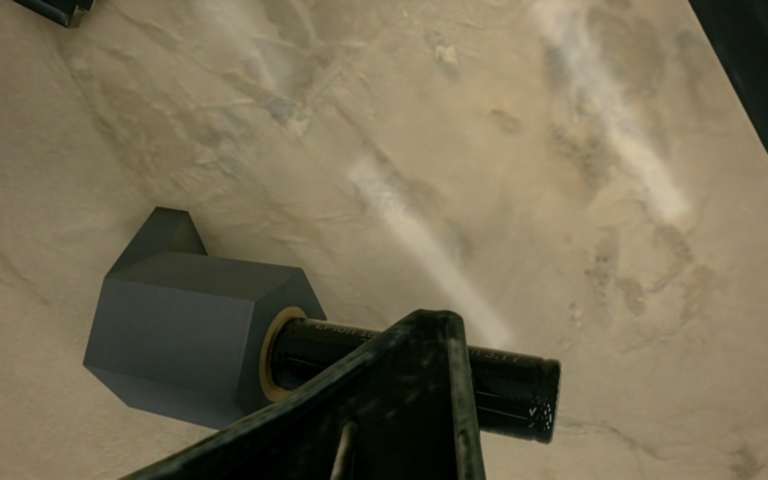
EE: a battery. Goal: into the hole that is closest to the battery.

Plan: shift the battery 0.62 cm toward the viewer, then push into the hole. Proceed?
Not yet. That move goes the wrong way. Tilt the battery's back end 3° toward the viewer, pivoting on its leading end. Move the battery 0.62 cm away from the viewer. Then push it straight in.
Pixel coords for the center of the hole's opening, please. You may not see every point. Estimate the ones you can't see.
(286, 353)
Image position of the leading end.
(284, 351)
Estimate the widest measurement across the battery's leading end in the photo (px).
74
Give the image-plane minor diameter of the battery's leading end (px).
33
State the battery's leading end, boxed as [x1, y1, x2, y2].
[265, 315, 301, 388]
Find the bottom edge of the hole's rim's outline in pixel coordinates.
(278, 392)
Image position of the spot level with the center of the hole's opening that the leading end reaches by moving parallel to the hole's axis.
(275, 350)
